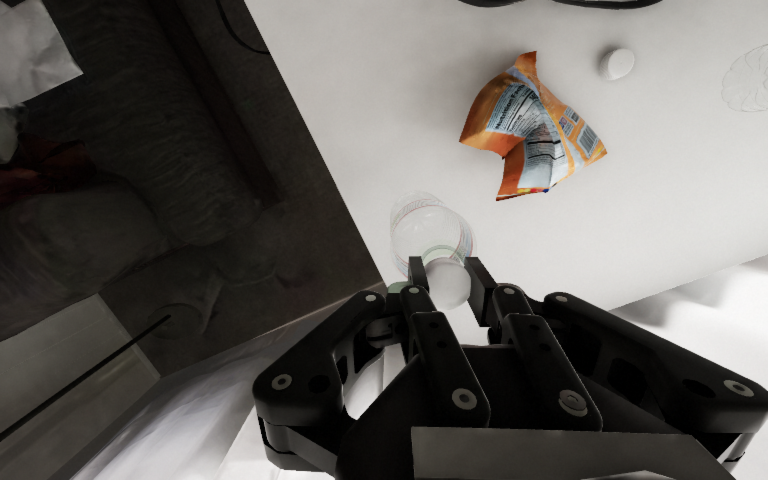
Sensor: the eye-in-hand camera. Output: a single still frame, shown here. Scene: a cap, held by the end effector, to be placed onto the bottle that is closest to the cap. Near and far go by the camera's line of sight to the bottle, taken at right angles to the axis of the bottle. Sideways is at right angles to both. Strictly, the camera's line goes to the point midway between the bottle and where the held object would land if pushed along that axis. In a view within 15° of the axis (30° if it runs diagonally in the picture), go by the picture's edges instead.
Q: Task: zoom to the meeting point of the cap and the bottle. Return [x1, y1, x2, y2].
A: [400, 250, 500, 350]
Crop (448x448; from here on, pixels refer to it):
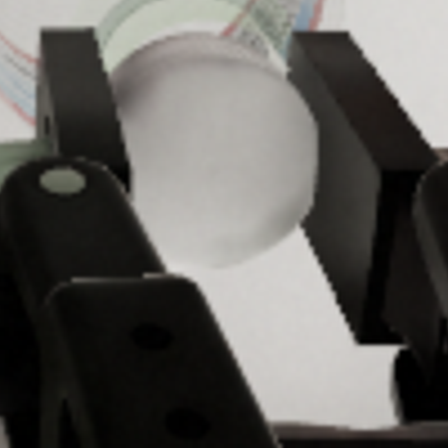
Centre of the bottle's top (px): (186, 78)
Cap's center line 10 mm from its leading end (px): (209, 164)
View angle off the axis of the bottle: 23 deg
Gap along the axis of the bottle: 14 mm
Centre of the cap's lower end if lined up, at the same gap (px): (205, 118)
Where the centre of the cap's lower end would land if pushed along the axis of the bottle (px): (175, 96)
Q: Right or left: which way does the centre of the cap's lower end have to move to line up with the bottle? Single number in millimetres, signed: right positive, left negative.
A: 2
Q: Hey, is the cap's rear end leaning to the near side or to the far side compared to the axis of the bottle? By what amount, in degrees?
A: 4 deg to the near side
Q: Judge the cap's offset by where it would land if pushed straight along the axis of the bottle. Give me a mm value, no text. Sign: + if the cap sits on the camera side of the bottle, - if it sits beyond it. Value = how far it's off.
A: -2
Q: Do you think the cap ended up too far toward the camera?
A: No
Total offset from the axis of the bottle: 3 mm
